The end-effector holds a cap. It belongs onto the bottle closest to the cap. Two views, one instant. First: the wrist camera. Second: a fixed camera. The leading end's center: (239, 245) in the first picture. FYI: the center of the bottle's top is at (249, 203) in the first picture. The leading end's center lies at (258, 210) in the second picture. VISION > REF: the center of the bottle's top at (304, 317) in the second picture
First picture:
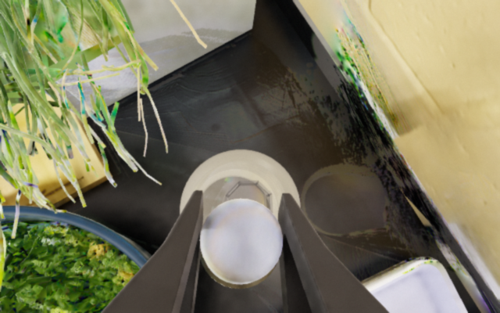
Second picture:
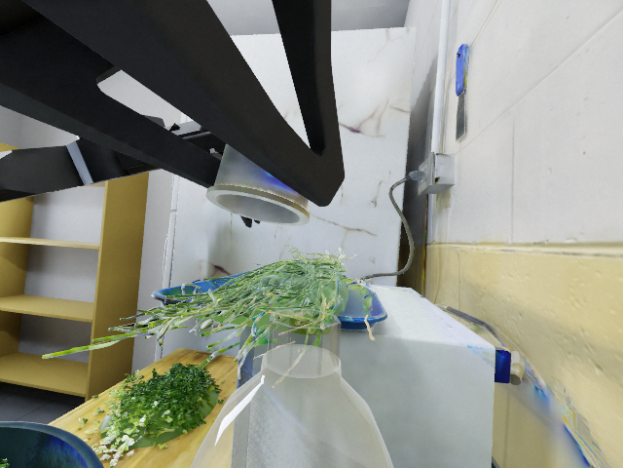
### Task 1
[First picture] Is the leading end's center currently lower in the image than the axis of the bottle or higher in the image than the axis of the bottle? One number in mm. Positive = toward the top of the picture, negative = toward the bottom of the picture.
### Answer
-18
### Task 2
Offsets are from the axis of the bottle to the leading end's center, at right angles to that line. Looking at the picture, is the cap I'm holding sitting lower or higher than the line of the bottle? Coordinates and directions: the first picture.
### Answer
lower
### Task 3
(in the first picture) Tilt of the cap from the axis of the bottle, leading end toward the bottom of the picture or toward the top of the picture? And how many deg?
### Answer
down, 12 deg
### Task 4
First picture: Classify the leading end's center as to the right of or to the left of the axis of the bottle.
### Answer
left
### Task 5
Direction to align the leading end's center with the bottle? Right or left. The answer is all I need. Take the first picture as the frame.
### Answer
right
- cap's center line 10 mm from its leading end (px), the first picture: (240, 241)
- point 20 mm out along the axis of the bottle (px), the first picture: (252, 201)
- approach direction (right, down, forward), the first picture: [-0.07, 0.18, 0.98]
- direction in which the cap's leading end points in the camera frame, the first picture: [-0.07, 0.37, 0.92]
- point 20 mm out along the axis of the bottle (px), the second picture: (308, 260)
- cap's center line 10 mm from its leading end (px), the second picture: (266, 181)
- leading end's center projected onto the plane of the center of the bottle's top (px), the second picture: (250, 322)
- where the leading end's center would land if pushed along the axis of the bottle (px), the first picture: (236, 239)
